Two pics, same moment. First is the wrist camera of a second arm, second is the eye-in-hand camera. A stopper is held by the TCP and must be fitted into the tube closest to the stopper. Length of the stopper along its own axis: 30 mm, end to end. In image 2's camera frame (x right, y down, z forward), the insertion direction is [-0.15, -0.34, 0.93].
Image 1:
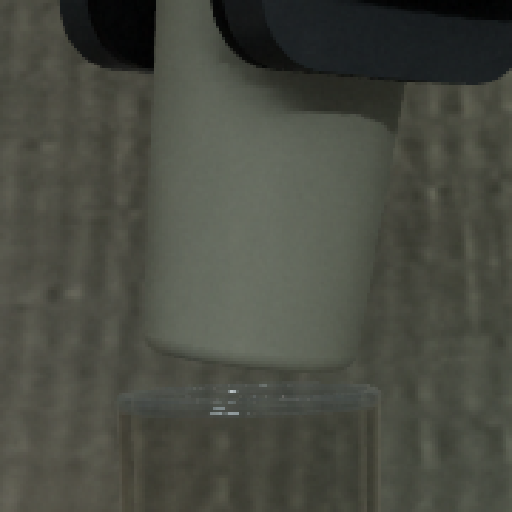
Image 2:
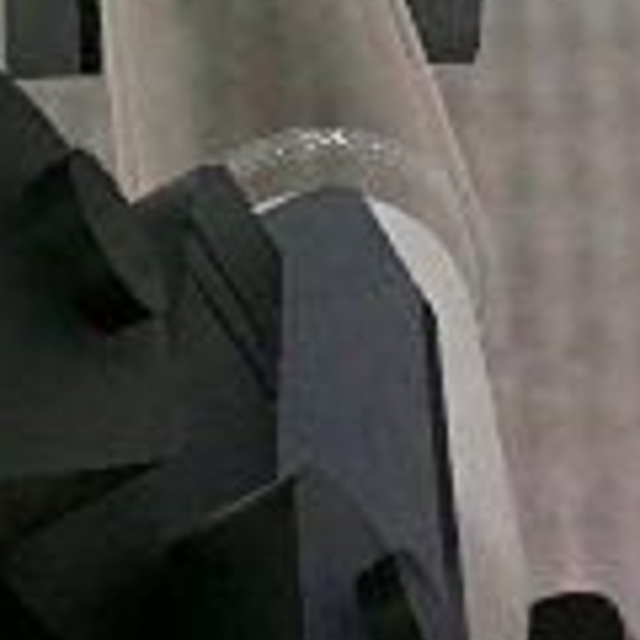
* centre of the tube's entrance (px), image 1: (247, 391)
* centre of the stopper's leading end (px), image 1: (248, 359)
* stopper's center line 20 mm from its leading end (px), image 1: (277, 85)
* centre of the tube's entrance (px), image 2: (319, 303)
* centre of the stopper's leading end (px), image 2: (323, 324)
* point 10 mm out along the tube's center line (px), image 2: (341, 396)
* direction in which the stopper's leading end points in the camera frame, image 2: [-0.03, -0.30, 0.95]
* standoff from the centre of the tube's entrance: 2 mm
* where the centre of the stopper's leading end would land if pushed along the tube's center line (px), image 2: (318, 302)
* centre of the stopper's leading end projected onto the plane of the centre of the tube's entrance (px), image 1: (248, 391)

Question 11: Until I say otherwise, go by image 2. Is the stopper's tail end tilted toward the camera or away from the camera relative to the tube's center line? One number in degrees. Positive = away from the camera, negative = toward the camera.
-4

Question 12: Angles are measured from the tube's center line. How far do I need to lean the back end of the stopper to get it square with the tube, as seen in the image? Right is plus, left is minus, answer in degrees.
7°

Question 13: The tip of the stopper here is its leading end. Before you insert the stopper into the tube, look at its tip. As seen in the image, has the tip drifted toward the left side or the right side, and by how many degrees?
The right side, 7 degrees

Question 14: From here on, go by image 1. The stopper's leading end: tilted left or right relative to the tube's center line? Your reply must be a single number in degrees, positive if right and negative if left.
-7

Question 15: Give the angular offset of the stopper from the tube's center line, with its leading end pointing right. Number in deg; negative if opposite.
-7
